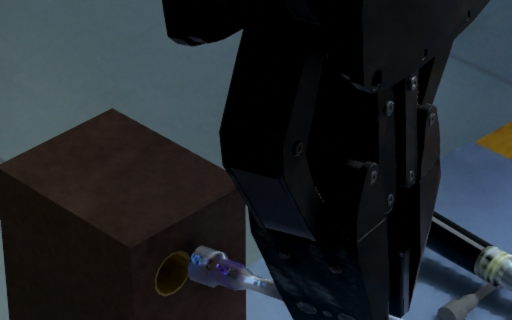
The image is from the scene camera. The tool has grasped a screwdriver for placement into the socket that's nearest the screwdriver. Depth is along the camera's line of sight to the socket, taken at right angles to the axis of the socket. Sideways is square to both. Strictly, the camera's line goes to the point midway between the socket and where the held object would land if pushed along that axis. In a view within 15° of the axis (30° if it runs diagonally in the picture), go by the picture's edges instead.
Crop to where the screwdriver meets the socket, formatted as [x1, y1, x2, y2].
[100, 140, 280, 320]
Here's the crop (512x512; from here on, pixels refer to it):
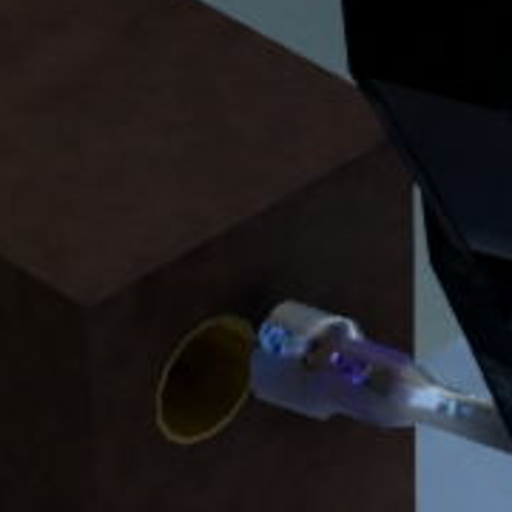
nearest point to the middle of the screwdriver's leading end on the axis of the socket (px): (236, 397)
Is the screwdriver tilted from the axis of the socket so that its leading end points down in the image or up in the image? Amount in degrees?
down, 10.5°
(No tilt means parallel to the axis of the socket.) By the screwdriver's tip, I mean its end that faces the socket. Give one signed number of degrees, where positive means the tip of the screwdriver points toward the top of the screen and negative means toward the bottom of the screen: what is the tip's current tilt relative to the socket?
-10.5
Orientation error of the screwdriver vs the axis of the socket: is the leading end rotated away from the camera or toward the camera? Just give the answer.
toward
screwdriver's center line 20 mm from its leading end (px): (447, 407)
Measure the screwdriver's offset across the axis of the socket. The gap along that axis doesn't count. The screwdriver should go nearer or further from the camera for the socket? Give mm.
Nearer, 2 mm.
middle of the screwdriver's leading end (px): (278, 350)
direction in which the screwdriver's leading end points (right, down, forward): [-0.85, -0.26, 0.46]
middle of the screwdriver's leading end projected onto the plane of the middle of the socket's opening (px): (249, 333)
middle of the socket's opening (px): (207, 379)
